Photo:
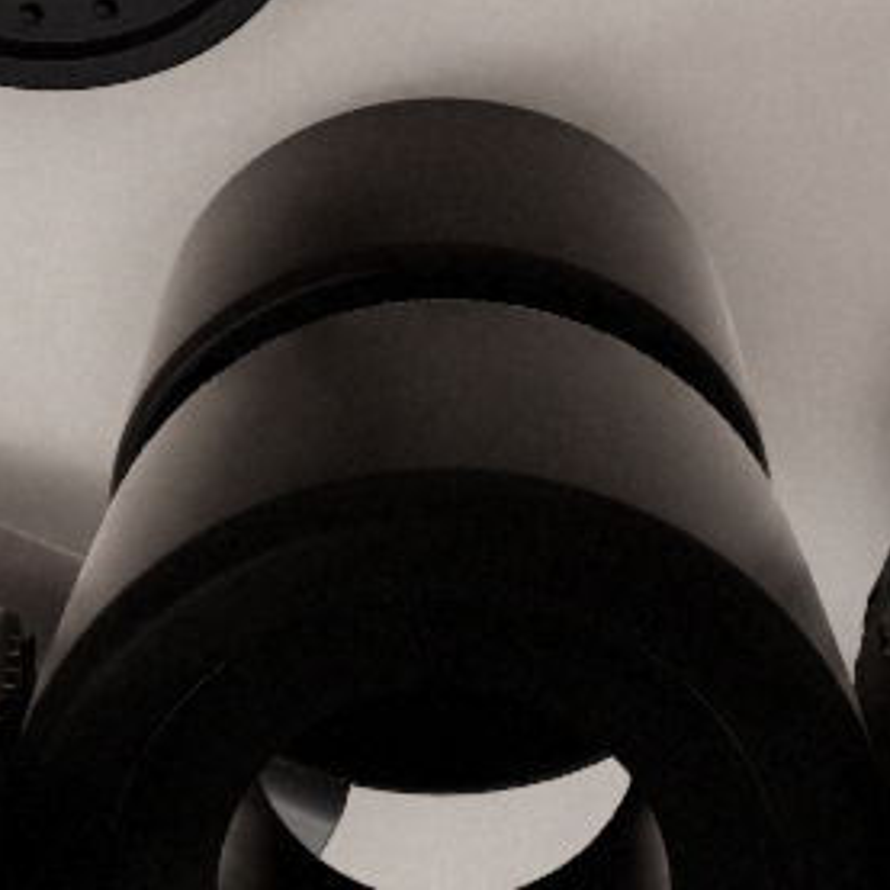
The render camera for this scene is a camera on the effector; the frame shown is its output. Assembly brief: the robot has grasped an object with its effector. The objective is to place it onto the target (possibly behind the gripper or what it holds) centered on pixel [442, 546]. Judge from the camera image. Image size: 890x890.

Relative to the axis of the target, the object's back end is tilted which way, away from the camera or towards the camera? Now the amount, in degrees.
11.1 deg towards
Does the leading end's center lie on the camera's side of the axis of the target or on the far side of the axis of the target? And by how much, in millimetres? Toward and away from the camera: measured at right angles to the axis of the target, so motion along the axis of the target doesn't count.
0.1 mm to the camera's side
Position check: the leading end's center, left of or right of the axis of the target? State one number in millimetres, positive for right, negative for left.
0.3
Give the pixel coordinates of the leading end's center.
[446, 636]
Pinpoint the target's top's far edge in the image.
[440, 804]
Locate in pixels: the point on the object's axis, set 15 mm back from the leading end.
[444, 802]
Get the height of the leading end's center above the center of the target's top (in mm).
8.0
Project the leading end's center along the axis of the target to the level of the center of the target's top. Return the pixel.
[446, 545]
